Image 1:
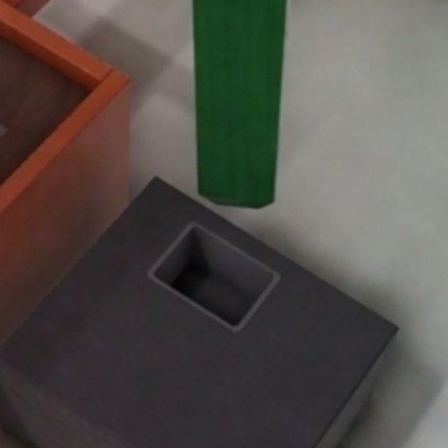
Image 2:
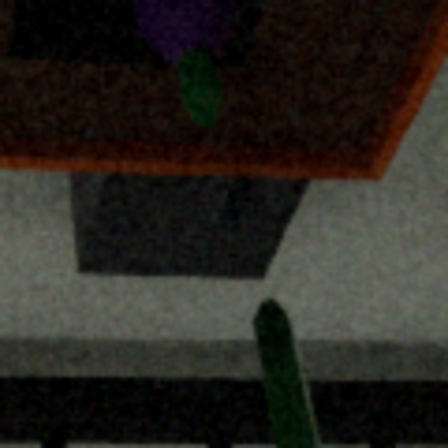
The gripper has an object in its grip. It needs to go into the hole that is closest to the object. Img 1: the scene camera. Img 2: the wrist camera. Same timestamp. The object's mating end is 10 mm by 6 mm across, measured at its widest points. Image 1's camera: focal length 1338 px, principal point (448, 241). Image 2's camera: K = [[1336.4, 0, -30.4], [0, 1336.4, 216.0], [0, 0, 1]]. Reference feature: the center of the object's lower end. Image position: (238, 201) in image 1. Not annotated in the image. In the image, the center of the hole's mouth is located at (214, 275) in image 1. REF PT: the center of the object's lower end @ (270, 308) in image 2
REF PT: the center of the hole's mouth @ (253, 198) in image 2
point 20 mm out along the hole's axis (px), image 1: (224, 204)
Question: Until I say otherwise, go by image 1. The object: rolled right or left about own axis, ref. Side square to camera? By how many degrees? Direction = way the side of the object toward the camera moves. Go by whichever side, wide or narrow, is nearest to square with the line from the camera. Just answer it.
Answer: 6° left
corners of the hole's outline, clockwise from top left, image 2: (235, 172), (293, 174), (271, 223), (216, 221)
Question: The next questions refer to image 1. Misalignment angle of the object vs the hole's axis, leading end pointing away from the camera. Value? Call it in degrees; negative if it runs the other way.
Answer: -1
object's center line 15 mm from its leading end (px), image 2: (285, 379)
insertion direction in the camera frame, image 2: [-0.03, -0.80, 0.60]
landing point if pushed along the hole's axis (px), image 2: (250, 205)
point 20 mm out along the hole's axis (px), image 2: (271, 288)
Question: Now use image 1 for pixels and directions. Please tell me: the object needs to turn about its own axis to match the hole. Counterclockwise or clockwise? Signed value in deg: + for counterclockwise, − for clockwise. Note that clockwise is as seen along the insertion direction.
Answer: -28
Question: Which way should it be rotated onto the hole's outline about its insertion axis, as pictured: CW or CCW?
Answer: CW
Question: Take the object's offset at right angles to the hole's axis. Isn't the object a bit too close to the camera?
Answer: Yes
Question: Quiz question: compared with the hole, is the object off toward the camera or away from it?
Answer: Toward it
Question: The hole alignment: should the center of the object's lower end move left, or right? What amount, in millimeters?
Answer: 1.8 mm left
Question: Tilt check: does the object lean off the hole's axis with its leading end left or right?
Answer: right
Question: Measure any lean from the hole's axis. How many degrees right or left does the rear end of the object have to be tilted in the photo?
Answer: 4° right.
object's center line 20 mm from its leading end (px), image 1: (240, 109)
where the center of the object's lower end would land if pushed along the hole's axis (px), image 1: (226, 283)
